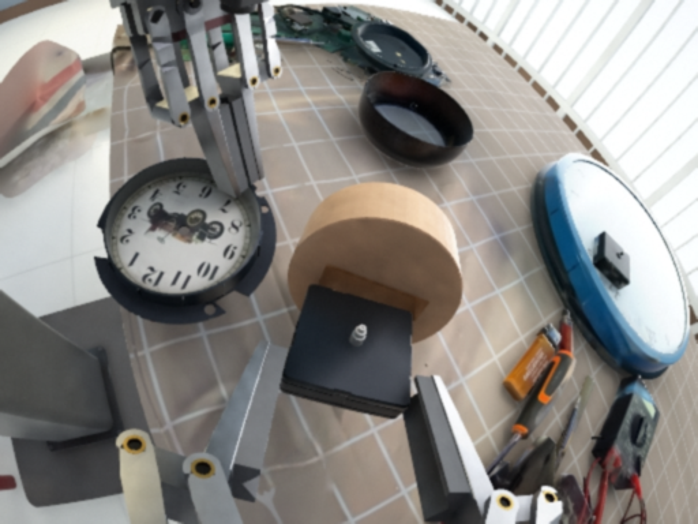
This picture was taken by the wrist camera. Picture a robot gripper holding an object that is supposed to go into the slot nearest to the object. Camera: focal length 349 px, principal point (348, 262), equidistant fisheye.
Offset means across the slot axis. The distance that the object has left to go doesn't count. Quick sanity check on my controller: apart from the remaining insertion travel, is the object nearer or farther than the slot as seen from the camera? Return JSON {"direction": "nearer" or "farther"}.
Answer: {"direction": "farther"}
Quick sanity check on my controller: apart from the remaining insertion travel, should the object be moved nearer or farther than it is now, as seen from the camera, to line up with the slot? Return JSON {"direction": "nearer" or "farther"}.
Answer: {"direction": "nearer"}
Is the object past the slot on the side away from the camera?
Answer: Yes
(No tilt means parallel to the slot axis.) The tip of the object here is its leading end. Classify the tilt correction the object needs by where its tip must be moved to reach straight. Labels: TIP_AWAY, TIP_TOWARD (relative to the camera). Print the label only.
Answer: TIP_AWAY
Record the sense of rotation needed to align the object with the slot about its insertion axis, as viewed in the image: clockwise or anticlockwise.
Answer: clockwise
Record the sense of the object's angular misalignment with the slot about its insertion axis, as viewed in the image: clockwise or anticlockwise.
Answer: anticlockwise
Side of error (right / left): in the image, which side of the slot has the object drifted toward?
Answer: Left
